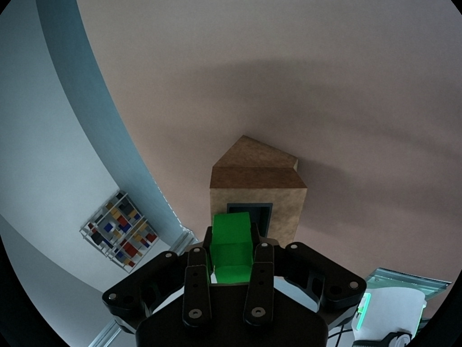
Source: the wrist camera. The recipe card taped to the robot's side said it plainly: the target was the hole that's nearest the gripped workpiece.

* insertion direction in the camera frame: [-0.03, -0.45, 0.89]
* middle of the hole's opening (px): (247, 234)
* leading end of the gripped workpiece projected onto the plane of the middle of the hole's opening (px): (233, 236)
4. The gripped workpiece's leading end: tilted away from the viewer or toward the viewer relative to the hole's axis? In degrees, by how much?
away, 1 deg
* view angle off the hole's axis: 45 deg
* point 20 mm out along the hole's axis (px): (249, 249)
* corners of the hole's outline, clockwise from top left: (229, 206), (270, 206), (261, 255), (228, 256)
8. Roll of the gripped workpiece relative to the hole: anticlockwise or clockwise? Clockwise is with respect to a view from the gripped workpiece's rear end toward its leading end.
anticlockwise
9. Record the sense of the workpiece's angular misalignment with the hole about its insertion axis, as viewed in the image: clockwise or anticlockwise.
anticlockwise
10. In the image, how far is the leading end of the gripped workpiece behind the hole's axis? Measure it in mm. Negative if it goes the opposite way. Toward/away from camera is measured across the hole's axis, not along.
+1.6
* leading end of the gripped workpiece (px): (233, 238)
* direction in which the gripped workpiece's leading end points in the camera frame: [-0.01, -0.43, 0.90]
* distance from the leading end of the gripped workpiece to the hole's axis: 13.4 mm
